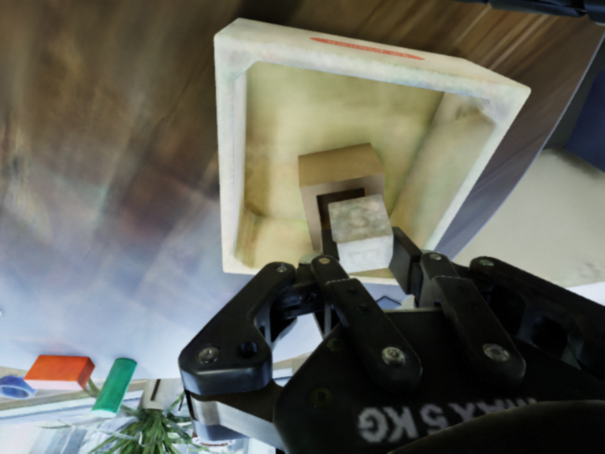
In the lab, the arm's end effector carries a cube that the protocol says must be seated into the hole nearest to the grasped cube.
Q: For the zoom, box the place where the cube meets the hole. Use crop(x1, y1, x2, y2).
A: crop(280, 130, 430, 280)
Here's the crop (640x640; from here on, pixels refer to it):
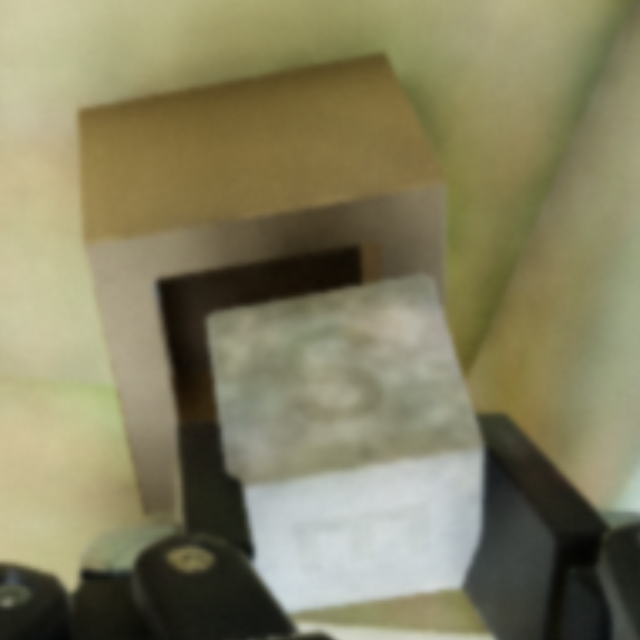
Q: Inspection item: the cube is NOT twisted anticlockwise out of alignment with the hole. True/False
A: False
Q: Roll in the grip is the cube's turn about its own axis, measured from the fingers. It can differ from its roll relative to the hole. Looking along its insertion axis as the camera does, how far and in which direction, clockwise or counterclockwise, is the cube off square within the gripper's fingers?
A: It's 13° counterclockwise off square in the fingers.
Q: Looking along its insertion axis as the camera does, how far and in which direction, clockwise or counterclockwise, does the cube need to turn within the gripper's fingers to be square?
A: It needs to turn 13° clockwise in the fingers.
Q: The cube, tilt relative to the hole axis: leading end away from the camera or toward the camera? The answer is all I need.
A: Toward
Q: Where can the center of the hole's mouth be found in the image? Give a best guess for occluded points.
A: (275, 350)
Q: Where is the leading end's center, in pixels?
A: (325, 366)
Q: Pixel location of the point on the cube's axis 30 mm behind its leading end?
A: (362, 540)
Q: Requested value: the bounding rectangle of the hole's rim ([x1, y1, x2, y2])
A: [151, 240, 388, 447]
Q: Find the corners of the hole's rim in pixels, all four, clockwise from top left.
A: (151, 279), (381, 240), (388, 415), (182, 447)
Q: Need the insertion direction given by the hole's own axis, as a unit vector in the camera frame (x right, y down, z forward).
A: [-0.03, -0.65, 0.76]
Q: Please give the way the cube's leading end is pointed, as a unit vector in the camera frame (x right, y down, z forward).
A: [-0.03, -0.75, 0.66]
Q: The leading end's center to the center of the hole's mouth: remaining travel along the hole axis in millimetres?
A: 6.1 mm
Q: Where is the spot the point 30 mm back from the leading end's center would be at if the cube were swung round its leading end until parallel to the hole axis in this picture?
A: (367, 518)
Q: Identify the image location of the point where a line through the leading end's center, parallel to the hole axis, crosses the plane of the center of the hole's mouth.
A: (318, 340)
